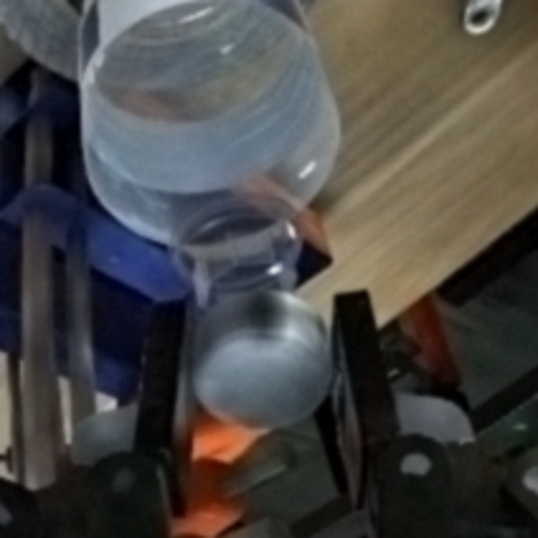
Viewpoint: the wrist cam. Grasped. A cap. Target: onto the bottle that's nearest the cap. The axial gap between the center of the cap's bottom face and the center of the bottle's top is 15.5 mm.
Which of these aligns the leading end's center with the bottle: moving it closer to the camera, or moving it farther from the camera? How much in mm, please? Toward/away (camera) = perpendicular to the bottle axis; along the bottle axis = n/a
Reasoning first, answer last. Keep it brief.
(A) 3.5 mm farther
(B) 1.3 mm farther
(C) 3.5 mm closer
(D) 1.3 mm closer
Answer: Leading end at (261, 343), bottle at (249, 292)
Gap along the axis ≈ 15.5 mm
Pushed straight on, it lands at (245, 282)
Its miss has a component of 10.1 px closer to the camera
Scale that way ≈ 2.89 px/mm
Offset = 10.1 / 2.89 = 3.5 mm
Answer: A
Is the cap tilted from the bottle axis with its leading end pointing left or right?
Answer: Right
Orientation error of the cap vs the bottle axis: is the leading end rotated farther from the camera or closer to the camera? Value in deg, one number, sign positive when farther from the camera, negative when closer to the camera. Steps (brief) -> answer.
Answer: If it were straight, the cap would be seen about 57° from end-on
It's seen about 41° from end-on
Its back end leans 57 - 41 = 16° closer to the camera, so its leading end points farther from the camera
Answer: 16
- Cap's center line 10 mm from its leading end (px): (262, 378)
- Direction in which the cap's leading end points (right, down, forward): [-0.09, -0.51, 0.86]
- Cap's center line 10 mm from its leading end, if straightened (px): (272, 385)
